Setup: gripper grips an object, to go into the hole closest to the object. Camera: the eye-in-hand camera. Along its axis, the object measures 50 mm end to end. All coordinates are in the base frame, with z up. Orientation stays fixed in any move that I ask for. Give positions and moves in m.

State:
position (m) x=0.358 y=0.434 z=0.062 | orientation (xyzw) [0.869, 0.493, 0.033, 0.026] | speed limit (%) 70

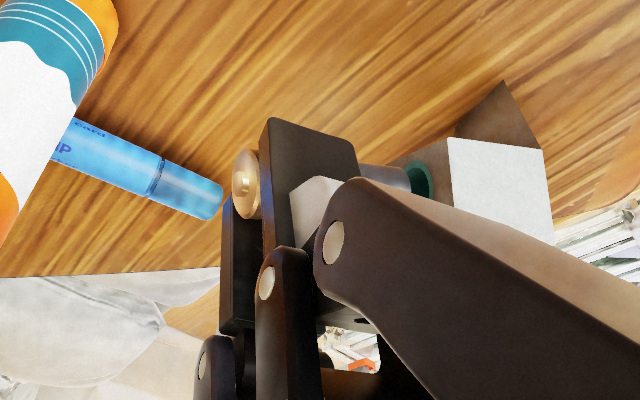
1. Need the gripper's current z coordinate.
0.062 m
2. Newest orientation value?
[0.869, 0.493, 0.033, 0.026]
